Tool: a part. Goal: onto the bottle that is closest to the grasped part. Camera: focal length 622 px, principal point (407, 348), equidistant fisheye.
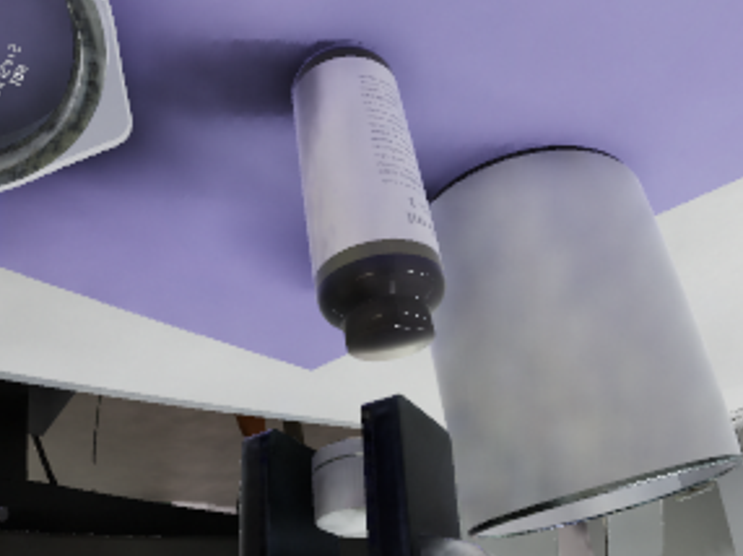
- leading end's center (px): (367, 457)
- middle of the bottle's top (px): (391, 343)
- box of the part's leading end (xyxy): [312, 435, 422, 477]
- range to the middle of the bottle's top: 11.0 cm
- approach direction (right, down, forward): [-0.18, -0.90, 0.39]
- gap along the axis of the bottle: 16 mm
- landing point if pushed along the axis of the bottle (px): (355, 383)
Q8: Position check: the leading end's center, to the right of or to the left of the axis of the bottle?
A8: left
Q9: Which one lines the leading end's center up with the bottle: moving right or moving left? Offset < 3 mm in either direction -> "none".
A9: right
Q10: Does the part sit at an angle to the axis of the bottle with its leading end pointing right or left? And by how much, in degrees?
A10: right, 5 degrees
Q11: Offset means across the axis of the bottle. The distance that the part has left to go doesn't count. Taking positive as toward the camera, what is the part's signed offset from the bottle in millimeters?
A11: -17 mm
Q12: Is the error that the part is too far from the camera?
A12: Yes
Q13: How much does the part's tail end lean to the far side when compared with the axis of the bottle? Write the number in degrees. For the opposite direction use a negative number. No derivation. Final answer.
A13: -9
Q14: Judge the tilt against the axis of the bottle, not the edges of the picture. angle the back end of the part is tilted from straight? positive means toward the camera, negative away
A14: +9°
